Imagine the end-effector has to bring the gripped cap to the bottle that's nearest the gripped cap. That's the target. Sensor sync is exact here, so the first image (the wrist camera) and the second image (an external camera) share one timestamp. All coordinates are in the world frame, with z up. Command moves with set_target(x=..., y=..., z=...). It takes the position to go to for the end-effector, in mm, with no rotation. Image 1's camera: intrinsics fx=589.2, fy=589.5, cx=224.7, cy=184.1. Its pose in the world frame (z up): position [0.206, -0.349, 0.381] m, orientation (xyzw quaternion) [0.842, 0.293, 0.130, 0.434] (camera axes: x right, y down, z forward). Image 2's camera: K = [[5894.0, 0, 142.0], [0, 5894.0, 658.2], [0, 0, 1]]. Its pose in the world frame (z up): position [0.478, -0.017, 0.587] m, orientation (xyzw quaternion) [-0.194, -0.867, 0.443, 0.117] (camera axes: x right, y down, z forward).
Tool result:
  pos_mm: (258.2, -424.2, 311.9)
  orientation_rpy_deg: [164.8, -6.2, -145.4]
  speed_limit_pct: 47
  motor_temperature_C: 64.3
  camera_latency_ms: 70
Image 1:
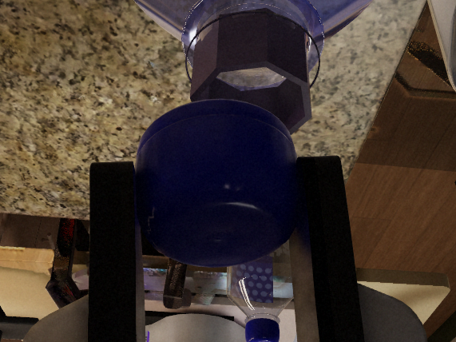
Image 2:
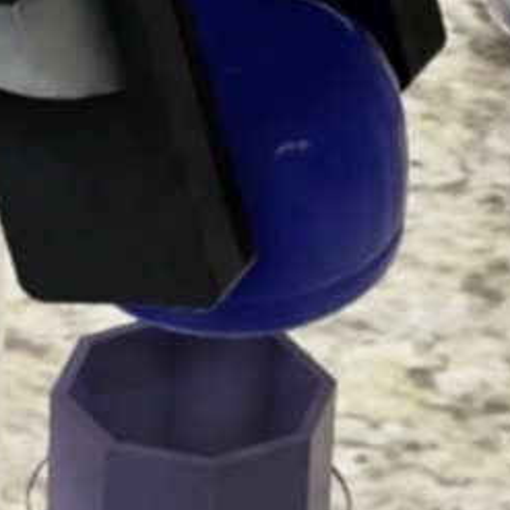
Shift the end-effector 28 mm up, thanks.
set_target(x=258.2, y=-424.2, z=339.9)
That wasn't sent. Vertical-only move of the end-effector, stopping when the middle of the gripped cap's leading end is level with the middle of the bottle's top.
set_target(x=258.2, y=-424.2, z=300.1)
